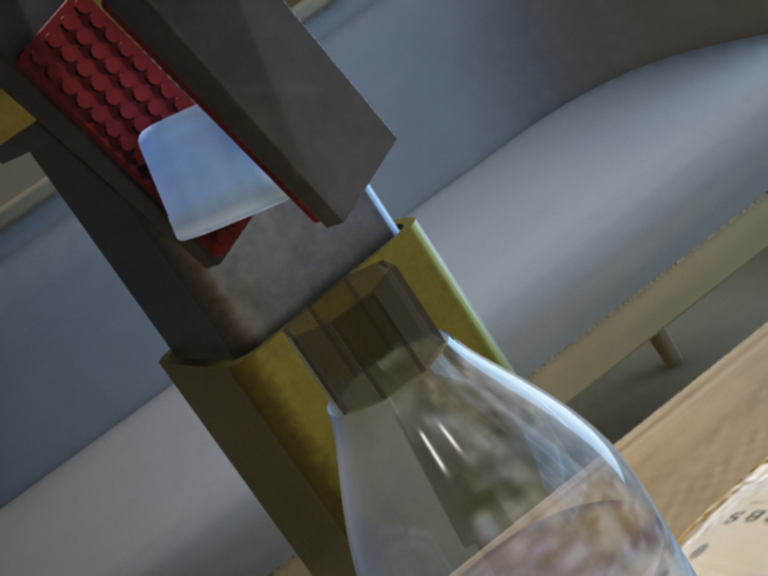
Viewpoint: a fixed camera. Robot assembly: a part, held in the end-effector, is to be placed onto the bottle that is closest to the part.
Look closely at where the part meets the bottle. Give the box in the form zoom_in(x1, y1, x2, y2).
zoom_in(120, 30, 520, 430)
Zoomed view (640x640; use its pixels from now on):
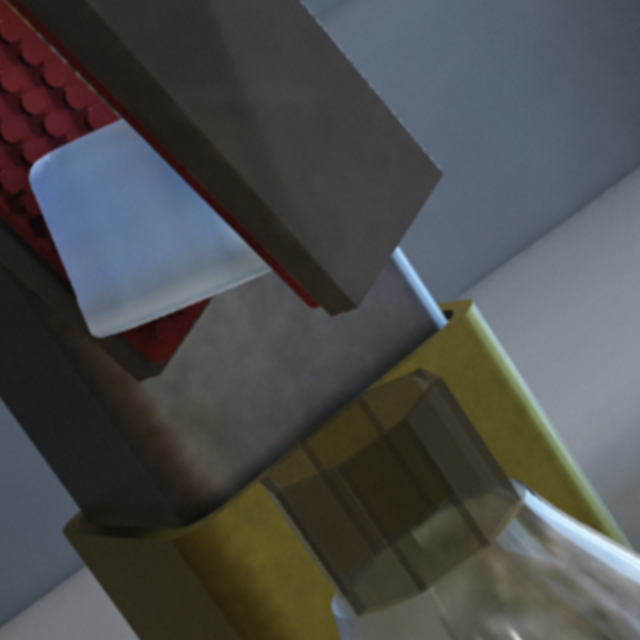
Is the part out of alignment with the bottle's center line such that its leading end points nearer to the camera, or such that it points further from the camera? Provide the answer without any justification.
nearer
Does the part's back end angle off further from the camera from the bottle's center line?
yes
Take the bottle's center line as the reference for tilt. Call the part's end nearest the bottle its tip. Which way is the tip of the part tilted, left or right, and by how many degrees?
Left, 11 degrees
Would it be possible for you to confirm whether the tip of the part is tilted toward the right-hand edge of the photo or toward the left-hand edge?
It is tilted toward the left-hand edge.
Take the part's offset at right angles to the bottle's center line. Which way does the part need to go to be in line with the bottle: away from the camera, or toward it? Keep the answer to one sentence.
It needs to go toward the camera.
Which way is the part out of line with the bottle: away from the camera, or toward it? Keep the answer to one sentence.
It is out of line away from the camera.
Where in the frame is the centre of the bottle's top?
[349, 429]
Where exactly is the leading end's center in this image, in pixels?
[217, 290]
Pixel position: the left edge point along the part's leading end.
[94, 342]
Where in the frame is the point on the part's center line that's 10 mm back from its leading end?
[184, 213]
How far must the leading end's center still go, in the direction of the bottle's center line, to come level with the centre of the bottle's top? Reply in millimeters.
23.1 mm
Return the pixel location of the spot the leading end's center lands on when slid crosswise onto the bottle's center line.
[245, 274]
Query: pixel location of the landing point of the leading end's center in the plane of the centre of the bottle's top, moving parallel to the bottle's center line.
[321, 444]
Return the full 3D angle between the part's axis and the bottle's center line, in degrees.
13
